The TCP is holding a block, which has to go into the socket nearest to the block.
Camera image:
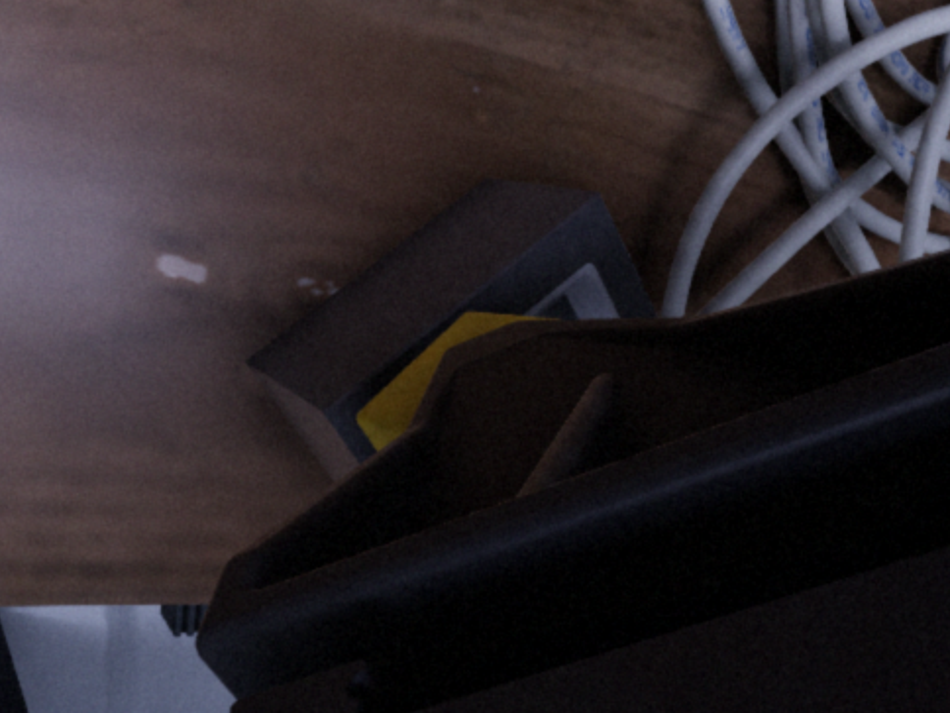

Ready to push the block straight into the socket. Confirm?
Not yet. Swing the block's rear end 9.2 degrees toward the bottom of the picture and 5.5 degrees to the near side, pivoting on its leading end. Shift the block 13.3 mm toward the top of the picture and 20.0 mm to the far side. Then push it straight in.
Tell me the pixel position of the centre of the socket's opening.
(563, 383)
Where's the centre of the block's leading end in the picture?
(450, 424)
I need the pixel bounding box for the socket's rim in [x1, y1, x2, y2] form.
[465, 269, 651, 493]
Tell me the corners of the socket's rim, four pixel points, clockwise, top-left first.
(465, 371), (589, 269), (651, 395), (539, 493)
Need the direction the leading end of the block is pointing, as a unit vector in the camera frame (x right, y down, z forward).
[-0.64, -0.15, 0.75]
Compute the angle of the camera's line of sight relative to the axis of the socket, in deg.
36.6 degrees
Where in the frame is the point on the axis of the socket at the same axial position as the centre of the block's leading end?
(581, 391)
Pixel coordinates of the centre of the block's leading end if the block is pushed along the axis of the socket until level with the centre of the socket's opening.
(434, 416)
